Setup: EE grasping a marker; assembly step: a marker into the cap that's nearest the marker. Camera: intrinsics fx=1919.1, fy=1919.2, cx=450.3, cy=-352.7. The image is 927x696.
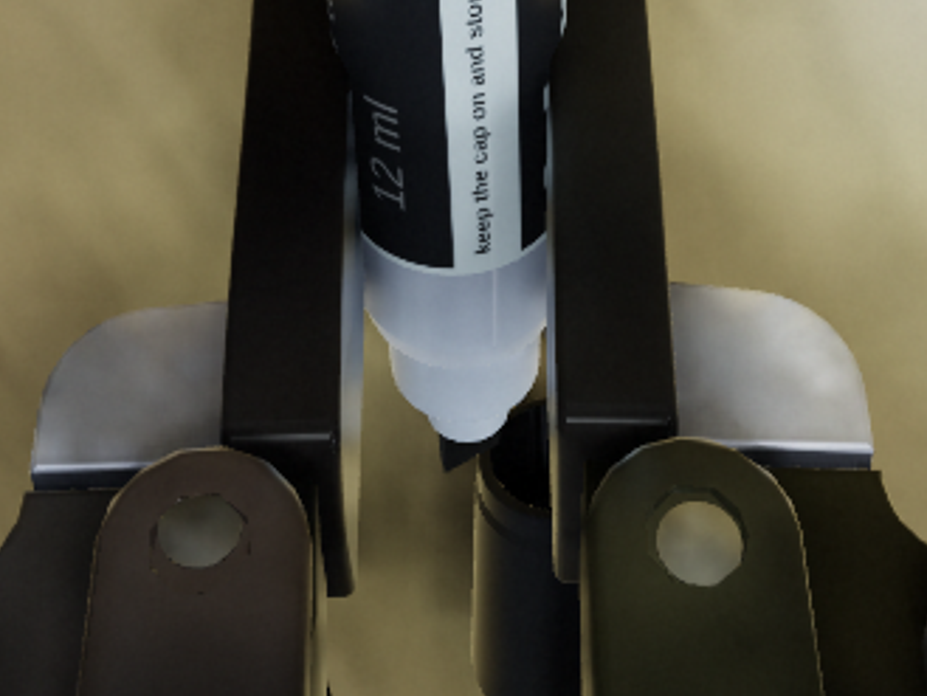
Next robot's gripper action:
Swing the marker's tail end 11° away from the viewer, pivoting on its leading end. Move the marker 9.0 mm to the right and 5.4 mm away from the viewer. Then guide it straight in.
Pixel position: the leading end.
[460, 461]
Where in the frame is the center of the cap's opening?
[564, 454]
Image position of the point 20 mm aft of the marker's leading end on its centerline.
[450, 300]
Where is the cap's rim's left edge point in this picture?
[490, 458]
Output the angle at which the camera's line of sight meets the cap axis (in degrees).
47
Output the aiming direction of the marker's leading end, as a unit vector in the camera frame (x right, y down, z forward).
[0.04, 0.86, 0.51]
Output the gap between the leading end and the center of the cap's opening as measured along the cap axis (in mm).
4.7
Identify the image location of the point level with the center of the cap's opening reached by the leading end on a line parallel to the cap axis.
[462, 506]
